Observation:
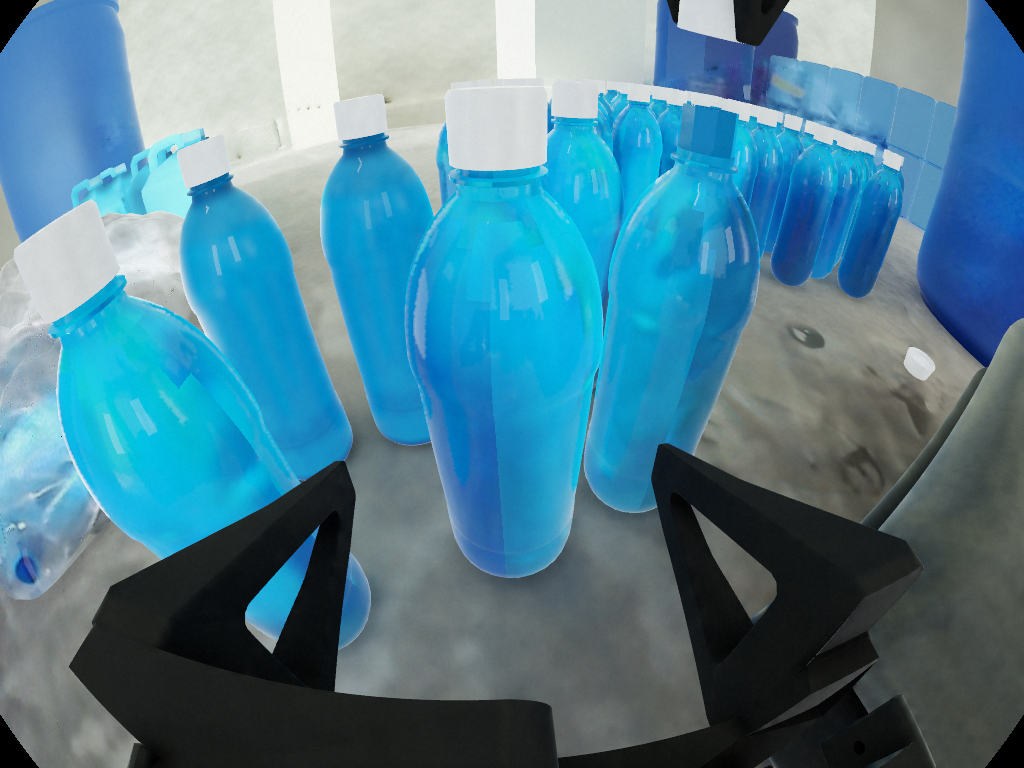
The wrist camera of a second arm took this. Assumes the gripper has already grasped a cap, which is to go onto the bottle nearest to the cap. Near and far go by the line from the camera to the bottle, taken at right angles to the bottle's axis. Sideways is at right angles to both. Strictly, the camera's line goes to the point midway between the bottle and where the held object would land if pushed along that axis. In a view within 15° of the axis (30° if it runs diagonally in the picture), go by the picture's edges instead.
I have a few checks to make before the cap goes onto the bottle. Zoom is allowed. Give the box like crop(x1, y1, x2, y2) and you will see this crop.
crop(620, 0, 810, 190)
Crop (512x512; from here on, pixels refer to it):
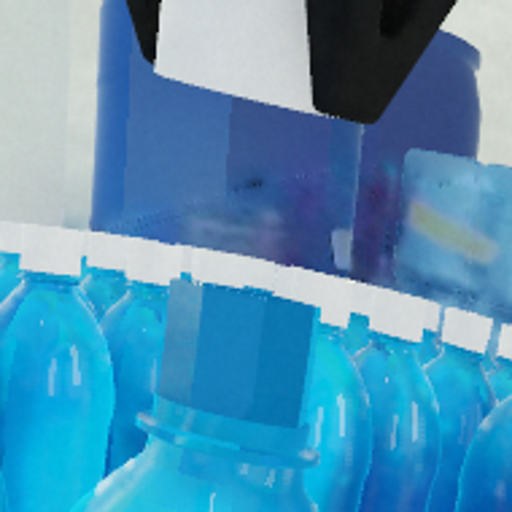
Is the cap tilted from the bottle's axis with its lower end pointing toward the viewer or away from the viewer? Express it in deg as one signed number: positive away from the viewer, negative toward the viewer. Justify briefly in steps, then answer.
If it were straight, the cap would be seen about 98° from end-on
It's seen about 86° from end-on
Its upper end leans 98 - 86 = 12° toward the viewer, so its lower end points away from the viewer
=> +12
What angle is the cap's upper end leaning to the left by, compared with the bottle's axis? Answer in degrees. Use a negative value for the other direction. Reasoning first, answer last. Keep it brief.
Lower end at (252,92)
10 mm back along its center line: (260,35)
If it were straight, that would be at (255,35)
The difference has a component of 4.6 px to the right
At about 6.56 px/mm, that's 4.6 / 6.56 = 0.7 mm
Its upper end leans asin(0.7 / 10) = 4° that way, so its lower end points to the left
=> -4
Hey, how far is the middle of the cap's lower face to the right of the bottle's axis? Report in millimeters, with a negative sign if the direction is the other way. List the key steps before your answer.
Lower end at (252,92), bottle at (247,291)
Gap along the axis ≈ 34.1 mm
Pushed straight on, it lands at (235,289)
Its miss has a component of 11.5 px to the left
Scale that way ≈ 6.21 px/mm
Offset = 11.5 / 6.21 = 1.9 mm
=> -1.9
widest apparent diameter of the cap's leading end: 201 px
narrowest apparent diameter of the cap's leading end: 14 px
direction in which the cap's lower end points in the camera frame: [0.04, 0.58, 0.82]
